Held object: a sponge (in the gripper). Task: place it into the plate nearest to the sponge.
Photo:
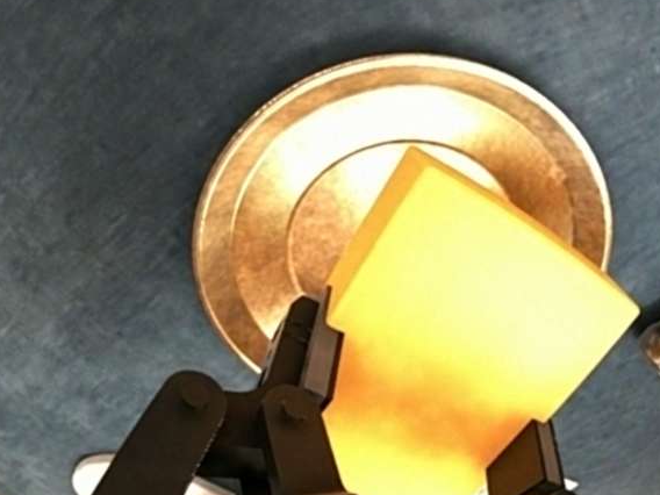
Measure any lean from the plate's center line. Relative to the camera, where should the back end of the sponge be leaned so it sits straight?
Away from the camera

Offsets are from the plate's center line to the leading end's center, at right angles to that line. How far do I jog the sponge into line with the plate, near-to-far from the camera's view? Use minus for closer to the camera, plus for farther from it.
-12.1 mm
